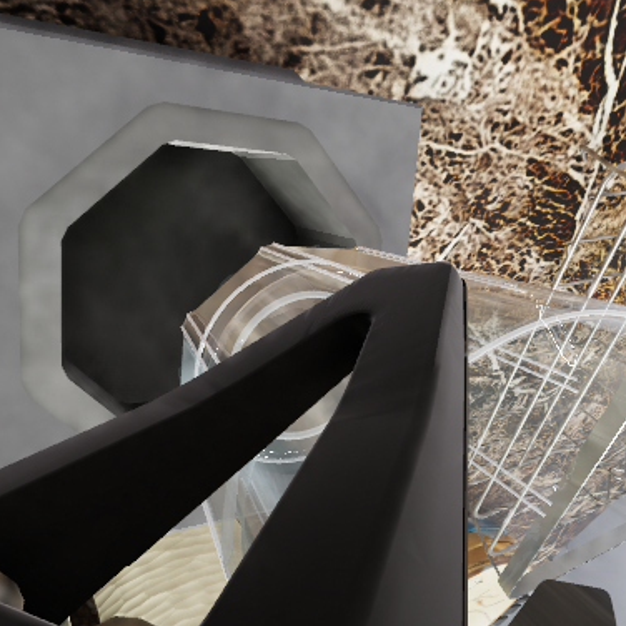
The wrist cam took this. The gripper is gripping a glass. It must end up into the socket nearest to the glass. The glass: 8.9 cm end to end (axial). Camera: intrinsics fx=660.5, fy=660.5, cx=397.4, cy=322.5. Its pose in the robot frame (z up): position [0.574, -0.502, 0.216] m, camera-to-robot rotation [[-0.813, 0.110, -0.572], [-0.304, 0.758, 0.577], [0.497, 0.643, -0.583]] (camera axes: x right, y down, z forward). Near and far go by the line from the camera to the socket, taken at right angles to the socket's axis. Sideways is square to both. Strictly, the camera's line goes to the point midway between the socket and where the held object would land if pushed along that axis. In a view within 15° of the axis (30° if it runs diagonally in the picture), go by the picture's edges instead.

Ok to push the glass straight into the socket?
No. Tilt the glass's rear end 6 degrees up in the image, pivoting on its leading end. Shift the glass 5 mm up in the image and 25 mm towards the camera. Then slide it straight in.
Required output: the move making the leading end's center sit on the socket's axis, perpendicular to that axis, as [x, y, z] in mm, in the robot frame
[18.1, -15.5, -8.0]
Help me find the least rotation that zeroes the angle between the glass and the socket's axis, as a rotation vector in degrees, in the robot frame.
[5, -4, -2]
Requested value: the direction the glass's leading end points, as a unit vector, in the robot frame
[-0.08, 0.39, -0.92]
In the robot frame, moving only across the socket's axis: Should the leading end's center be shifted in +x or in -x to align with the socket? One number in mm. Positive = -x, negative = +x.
-18
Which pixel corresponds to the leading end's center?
[302, 364]
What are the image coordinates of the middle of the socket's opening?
[226, 301]
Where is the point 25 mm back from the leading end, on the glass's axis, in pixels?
[346, 403]
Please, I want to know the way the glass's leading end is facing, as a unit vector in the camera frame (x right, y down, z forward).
[-0.51, -0.30, 0.80]
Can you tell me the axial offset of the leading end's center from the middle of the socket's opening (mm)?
5
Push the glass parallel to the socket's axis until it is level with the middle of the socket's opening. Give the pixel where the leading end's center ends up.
[294, 359]
